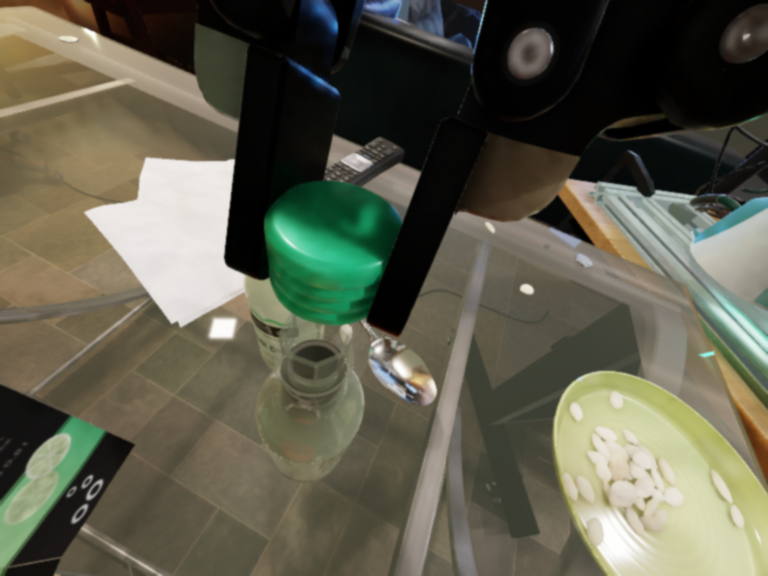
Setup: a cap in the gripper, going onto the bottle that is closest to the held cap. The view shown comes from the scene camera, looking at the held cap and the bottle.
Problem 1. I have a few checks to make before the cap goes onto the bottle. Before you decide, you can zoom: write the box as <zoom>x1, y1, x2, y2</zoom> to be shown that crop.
<zoom>240, 180, 460, 400</zoom>
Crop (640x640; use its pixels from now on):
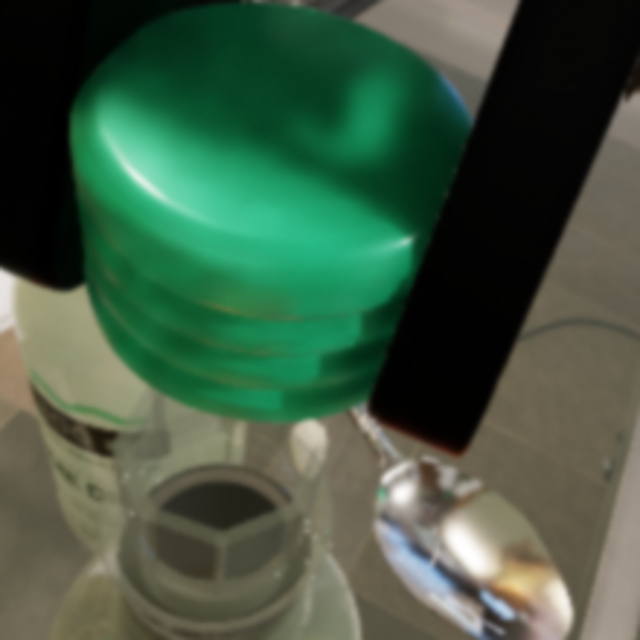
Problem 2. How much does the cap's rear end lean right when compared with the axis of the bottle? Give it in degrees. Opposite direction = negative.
0
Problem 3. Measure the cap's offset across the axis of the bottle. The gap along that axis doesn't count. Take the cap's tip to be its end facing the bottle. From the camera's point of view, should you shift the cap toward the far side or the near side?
The near side
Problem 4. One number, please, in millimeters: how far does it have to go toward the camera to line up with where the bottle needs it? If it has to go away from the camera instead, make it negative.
+1.1 mm
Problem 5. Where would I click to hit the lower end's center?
x=269, y=284
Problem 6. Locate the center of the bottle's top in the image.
x=224, y=445
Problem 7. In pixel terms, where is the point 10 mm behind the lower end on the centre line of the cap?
x=280, y=190
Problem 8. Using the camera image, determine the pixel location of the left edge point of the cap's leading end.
x=91, y=266
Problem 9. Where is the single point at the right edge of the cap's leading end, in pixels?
x=433, y=300
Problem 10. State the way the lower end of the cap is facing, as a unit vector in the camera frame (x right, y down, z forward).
[-0.21, 0.61, 0.76]
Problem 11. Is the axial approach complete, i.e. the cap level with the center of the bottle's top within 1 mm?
No
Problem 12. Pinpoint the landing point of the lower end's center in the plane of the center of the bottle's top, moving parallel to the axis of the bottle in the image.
x=251, y=436
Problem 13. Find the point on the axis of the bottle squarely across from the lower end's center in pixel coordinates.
x=234, y=292
